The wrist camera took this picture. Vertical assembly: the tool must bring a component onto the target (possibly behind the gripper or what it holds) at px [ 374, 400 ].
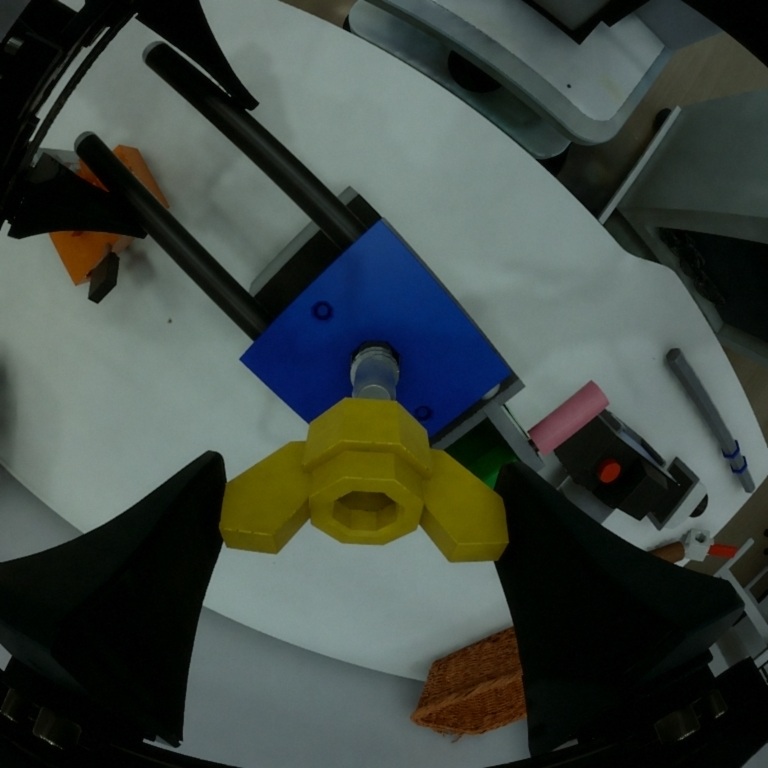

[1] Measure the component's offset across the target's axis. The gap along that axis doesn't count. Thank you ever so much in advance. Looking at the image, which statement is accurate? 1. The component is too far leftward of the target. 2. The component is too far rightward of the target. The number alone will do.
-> 1

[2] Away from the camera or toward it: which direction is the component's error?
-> Away from the camera.

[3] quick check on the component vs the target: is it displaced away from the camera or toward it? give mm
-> away from the camera, 2 mm

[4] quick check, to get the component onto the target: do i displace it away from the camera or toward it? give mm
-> toward the camera, 2 mm

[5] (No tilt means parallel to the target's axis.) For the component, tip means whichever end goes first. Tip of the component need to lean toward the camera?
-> No

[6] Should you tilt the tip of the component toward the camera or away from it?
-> away

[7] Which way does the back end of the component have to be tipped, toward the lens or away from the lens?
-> Toward the lens
